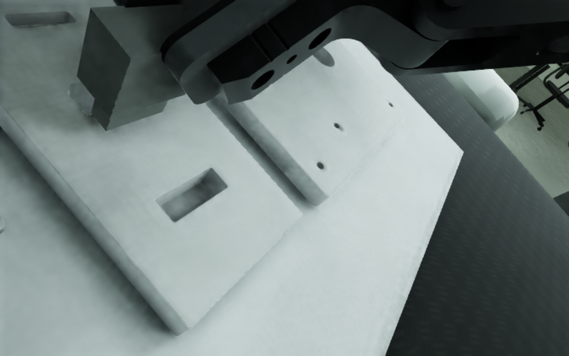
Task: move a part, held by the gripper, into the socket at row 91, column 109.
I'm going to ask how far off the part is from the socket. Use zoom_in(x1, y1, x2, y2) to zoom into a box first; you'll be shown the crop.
zoom_in(0, 0, 250, 250)
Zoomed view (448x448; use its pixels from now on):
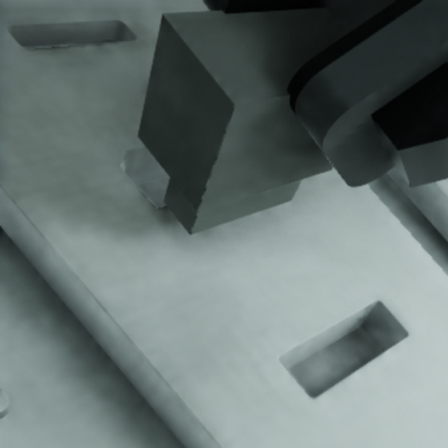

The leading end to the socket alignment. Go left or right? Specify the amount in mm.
Left, 5 mm

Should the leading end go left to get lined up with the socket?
Yes

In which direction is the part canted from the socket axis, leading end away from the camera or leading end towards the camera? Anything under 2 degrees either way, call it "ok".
Away

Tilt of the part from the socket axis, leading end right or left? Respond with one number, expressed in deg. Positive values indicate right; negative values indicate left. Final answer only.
-2

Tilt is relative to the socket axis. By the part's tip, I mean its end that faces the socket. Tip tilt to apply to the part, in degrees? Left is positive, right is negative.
-2°

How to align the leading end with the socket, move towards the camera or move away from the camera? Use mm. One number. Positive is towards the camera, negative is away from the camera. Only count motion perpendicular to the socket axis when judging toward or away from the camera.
-11

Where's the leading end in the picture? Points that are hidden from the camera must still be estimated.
(227, 195)

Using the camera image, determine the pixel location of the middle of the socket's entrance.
(196, 164)

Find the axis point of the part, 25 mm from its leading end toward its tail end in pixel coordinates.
(280, 60)

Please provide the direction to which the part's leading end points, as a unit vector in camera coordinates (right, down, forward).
[-0.56, 0.47, 0.68]

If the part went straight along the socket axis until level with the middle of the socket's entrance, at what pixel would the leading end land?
(217, 226)

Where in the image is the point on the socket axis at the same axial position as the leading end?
(204, 132)
